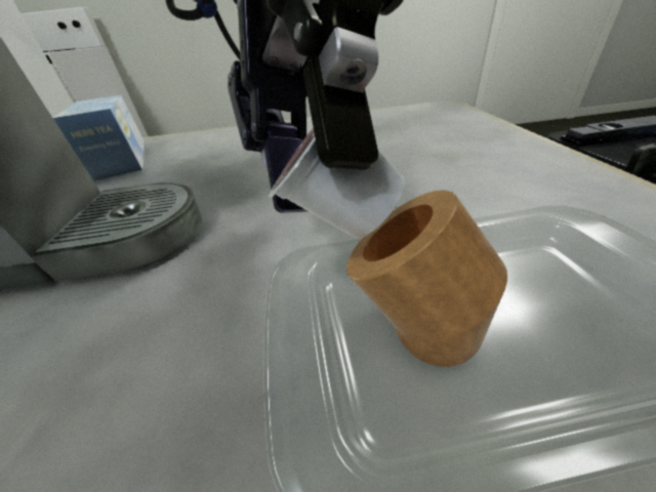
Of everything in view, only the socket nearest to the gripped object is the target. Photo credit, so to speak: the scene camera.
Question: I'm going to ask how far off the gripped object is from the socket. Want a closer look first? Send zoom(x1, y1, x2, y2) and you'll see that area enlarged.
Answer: zoom(240, 100, 480, 340)
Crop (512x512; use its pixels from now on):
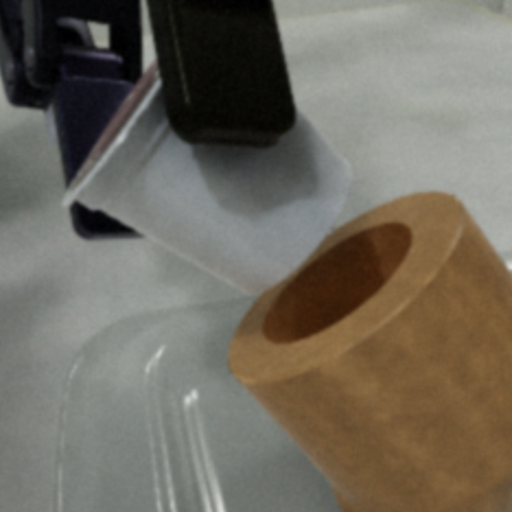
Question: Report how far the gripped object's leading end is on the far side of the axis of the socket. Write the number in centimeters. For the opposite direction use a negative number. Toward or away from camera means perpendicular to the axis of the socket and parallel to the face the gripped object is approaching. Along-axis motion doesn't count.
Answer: -0.21
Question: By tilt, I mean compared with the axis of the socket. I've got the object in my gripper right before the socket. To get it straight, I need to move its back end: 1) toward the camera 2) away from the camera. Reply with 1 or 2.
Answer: 2
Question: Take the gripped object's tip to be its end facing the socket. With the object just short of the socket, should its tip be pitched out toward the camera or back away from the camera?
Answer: Out toward the camera
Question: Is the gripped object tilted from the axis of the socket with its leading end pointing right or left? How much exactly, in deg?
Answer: 11° right
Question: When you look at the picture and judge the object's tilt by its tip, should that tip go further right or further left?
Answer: The tip should go further left.
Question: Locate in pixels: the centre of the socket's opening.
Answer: (332, 281)
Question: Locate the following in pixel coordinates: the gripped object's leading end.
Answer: (291, 226)
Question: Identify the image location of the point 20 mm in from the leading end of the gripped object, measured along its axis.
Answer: (222, 172)
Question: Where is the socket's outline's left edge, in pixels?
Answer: (263, 334)
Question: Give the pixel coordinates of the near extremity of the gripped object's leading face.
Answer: (315, 252)
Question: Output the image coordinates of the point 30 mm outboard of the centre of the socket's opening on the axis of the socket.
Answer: (252, 182)
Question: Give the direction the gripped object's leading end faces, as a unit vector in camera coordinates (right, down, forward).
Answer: [0.78, 0.53, 0.32]
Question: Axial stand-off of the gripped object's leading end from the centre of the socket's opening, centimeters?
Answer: 1.71 cm
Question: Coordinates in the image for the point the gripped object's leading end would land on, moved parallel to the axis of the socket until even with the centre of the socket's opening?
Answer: (336, 282)
